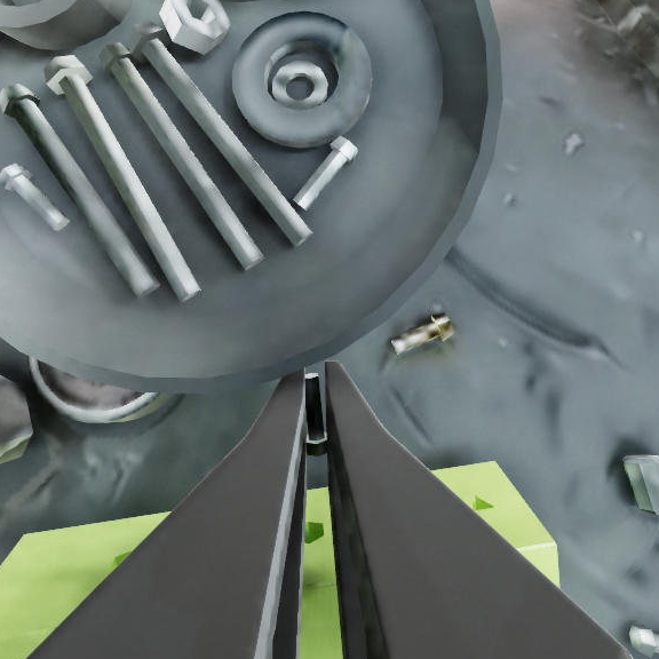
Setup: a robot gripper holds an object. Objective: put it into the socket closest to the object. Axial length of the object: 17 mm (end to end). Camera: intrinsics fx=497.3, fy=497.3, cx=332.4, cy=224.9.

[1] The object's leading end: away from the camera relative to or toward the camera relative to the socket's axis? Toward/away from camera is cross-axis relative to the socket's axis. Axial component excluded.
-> Toward
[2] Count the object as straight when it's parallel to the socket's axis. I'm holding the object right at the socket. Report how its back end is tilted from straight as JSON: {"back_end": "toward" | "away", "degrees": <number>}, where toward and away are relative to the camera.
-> {"back_end": "away", "degrees": 5}
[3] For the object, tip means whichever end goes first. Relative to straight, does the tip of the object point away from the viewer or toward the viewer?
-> toward
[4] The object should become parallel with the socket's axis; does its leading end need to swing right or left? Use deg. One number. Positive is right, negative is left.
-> +1
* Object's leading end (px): (317, 450)
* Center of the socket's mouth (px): (308, 532)
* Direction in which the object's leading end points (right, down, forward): [0.10, 0.99, 0.00]
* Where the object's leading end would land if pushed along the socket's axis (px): (327, 533)
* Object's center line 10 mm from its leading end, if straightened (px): (312, 407)
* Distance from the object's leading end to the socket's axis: 4 mm
